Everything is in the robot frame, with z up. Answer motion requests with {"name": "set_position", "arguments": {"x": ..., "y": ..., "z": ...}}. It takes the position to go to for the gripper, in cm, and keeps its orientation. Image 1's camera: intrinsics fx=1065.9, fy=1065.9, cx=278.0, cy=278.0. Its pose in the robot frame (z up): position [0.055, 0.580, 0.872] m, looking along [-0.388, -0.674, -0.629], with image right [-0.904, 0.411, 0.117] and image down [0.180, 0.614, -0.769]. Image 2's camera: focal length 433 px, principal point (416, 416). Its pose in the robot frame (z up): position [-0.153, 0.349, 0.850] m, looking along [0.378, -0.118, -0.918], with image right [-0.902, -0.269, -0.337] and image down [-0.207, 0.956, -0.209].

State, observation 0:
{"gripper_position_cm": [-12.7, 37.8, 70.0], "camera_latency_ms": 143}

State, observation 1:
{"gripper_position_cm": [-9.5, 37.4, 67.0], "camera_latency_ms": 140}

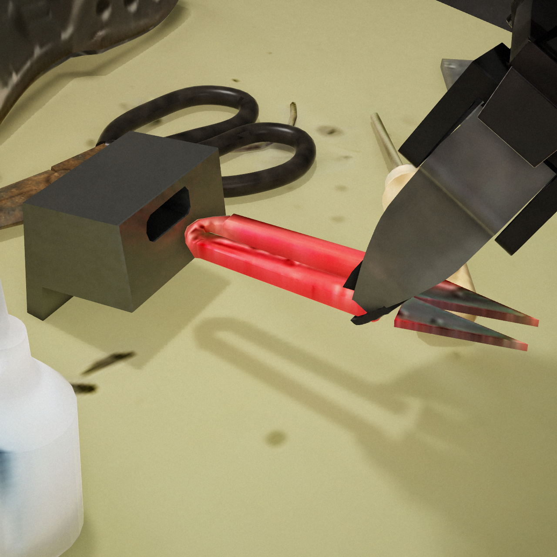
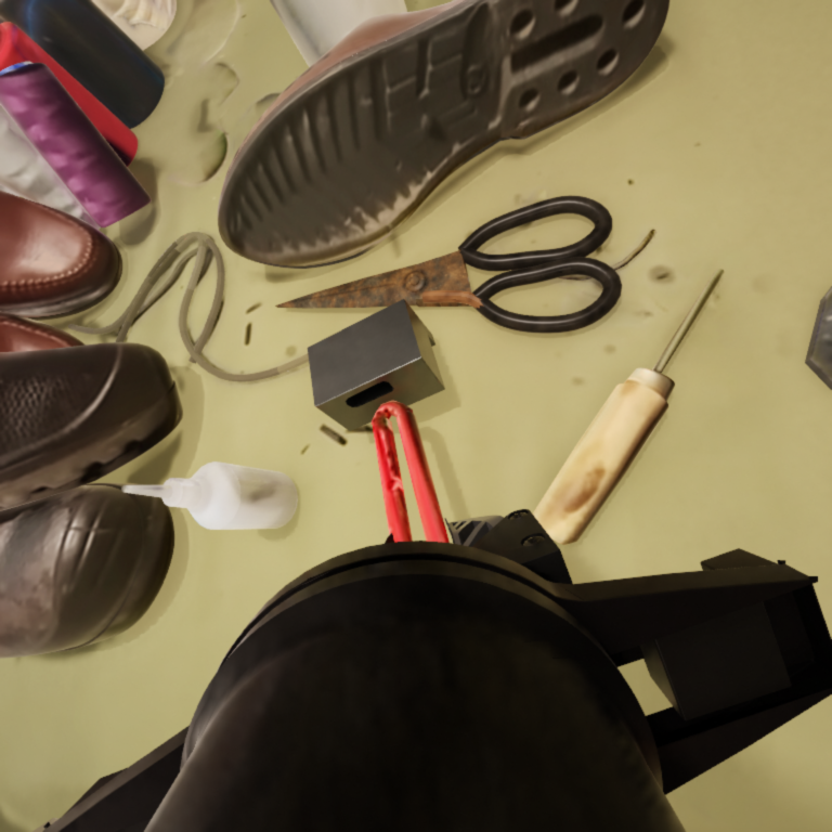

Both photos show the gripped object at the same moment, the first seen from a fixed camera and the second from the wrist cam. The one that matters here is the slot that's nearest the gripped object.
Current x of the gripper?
-9.5 cm

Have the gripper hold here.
{"name": "set_position", "arguments": {"x": -9.5, "y": 37.4, "z": 67.0}}

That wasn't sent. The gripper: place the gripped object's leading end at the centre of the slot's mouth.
{"name": "set_position", "arguments": {"x": -8.7, "y": 37.4, "z": 67.7}}
